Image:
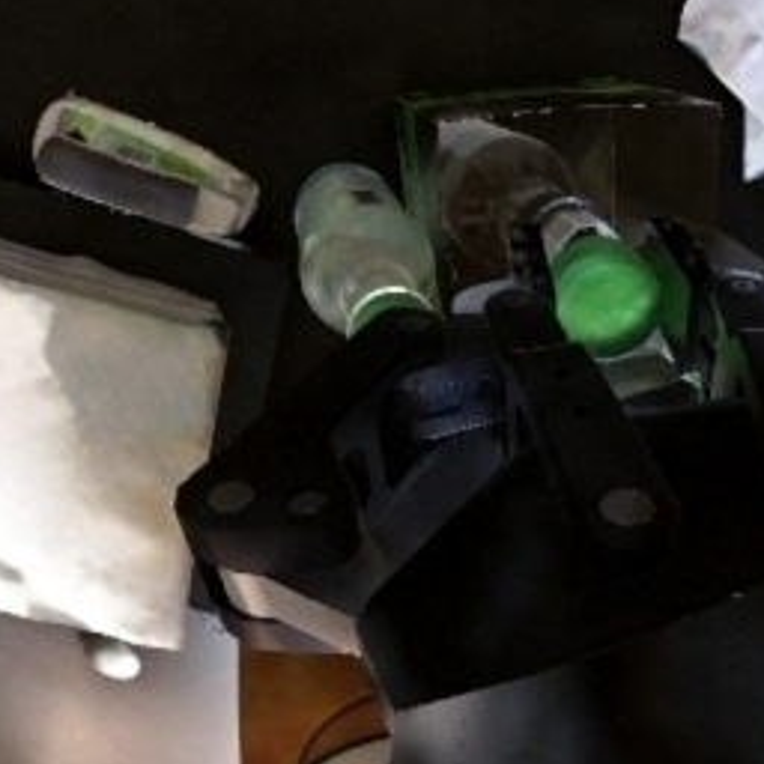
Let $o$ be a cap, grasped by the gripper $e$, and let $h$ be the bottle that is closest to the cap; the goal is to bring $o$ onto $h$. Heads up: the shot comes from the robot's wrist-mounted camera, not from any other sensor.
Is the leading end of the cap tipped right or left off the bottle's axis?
Right

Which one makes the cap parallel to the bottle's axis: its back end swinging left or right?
Right

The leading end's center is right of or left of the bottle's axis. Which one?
Left

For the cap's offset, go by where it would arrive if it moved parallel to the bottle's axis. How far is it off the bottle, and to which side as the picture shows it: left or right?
10.2 mm to the left

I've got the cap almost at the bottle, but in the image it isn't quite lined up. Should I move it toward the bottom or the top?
bottom

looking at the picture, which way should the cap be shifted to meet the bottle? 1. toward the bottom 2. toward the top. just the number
1

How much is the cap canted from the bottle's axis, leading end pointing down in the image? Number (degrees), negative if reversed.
2

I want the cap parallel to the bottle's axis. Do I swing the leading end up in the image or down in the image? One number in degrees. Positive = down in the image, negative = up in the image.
-2
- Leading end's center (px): [595, 287]
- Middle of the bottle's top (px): [588, 256]
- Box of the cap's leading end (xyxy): [542, 235, 647, 336]
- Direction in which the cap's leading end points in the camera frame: [0.01, -0.22, 0.97]
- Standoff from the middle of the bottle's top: 26.6 mm
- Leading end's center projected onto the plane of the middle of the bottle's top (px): [555, 254]
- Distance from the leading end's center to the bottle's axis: 10.3 mm
